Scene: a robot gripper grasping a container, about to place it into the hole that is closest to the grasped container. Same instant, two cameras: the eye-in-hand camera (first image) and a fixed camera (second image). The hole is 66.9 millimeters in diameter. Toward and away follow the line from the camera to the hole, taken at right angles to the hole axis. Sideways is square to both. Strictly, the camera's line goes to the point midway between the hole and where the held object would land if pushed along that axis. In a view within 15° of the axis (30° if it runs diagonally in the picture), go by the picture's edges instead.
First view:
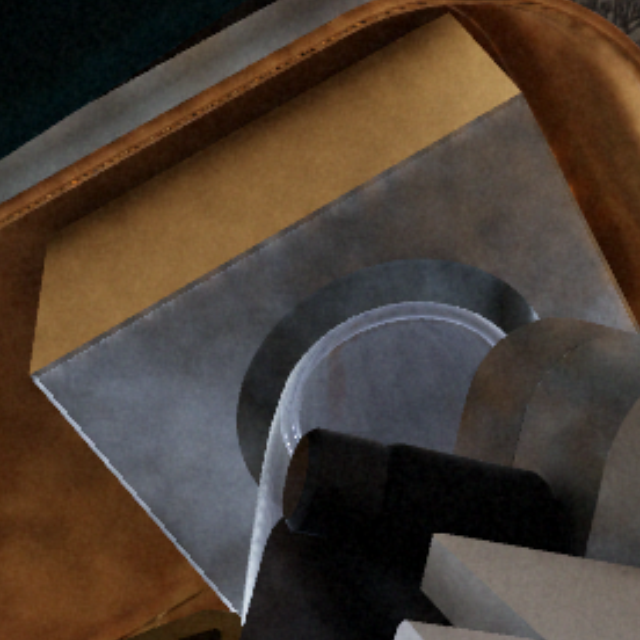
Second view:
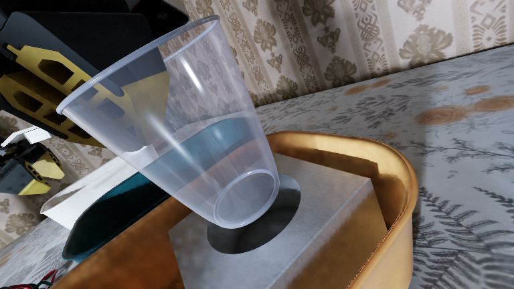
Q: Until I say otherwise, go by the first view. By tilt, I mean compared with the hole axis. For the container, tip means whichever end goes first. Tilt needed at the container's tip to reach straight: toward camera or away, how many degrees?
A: Away, 3°
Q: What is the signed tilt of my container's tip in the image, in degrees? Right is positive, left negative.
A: 4°
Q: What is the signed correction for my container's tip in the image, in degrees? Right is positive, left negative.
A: -4°
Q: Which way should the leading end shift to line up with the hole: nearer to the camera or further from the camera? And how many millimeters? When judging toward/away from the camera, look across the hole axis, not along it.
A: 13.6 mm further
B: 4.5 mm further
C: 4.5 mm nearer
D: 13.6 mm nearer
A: B
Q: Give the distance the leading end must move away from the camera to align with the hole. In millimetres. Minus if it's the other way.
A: +4.5
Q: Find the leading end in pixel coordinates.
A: [403, 401]
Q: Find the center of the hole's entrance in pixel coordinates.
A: [400, 402]
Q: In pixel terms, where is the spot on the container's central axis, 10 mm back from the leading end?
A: [412, 435]
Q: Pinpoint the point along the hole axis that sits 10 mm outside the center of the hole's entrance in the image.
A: [411, 432]
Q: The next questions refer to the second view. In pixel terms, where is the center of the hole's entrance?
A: [252, 206]
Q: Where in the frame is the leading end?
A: [246, 196]
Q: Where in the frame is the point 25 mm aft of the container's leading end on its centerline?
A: [226, 169]
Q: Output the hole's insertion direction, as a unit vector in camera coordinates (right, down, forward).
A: [0.44, 0.82, 0.37]
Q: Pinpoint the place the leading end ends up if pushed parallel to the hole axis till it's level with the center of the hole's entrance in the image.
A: [250, 202]
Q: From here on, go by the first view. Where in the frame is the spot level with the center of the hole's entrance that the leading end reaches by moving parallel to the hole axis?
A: [397, 384]
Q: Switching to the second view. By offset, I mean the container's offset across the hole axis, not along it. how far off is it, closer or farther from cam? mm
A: farther, 4.6 mm
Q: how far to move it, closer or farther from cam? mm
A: closer, 4.6 mm
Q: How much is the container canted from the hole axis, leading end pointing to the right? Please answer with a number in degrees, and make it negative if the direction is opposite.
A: +4
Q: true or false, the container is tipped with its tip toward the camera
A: false
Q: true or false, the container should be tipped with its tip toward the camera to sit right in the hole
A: true
